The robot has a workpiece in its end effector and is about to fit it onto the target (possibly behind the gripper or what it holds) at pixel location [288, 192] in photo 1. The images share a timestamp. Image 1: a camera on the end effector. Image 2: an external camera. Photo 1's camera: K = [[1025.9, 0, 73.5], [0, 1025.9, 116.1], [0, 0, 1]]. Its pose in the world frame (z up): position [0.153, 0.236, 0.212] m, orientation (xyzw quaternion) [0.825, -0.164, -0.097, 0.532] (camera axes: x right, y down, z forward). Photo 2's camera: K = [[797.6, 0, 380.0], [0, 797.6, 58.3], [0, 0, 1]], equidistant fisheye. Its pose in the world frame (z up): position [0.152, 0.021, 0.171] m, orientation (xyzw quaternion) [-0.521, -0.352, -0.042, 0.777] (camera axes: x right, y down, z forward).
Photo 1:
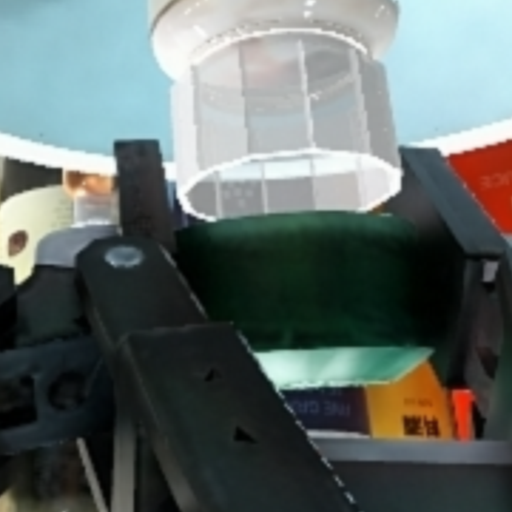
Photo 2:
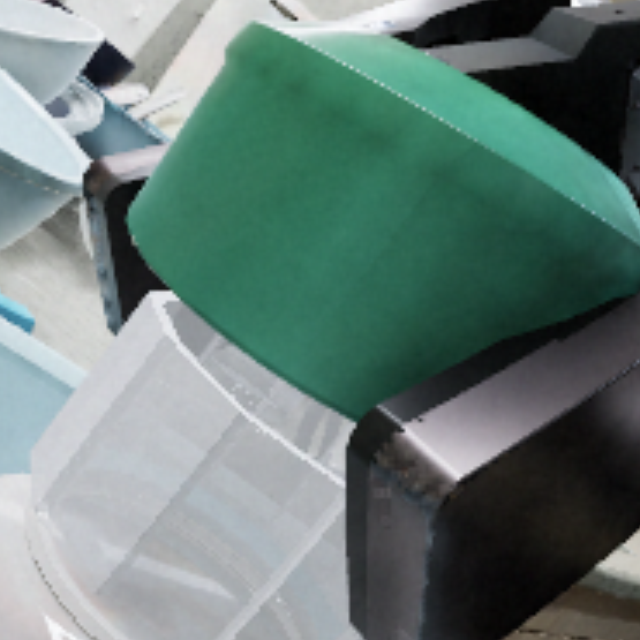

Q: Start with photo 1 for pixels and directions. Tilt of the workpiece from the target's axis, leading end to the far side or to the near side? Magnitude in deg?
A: near side, 7°
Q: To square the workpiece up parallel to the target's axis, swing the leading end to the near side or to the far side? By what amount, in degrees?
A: far side, 7°
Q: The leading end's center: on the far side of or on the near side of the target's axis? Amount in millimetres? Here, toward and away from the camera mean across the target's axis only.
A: far side, 2 mm
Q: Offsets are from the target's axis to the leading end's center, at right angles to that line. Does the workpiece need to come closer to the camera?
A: Yes.
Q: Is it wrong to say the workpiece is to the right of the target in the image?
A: Yes
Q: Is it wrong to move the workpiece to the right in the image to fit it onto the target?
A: No
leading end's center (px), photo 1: [279, 233]
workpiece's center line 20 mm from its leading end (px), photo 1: [294, 366]
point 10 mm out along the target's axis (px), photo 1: [294, 254]
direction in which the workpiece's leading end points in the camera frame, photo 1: [-0.05, -0.95, 0.31]
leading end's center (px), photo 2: [332, 339]
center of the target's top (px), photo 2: [317, 410]
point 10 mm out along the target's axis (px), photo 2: [387, 318]
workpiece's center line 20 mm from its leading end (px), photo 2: [462, 139]
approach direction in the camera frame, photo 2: [-0.59, 0.78, -0.21]
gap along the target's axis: 6 mm
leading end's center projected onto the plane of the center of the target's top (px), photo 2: [291, 393]
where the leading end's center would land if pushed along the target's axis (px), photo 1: [276, 197]
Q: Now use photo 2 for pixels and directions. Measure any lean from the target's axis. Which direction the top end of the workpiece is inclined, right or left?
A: It is inclined to the left.
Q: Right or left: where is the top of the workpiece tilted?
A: left
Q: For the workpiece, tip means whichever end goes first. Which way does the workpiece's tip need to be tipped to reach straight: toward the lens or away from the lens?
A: Toward the lens, by 6°.
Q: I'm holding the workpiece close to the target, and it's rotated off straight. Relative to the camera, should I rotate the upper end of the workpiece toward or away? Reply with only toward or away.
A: away
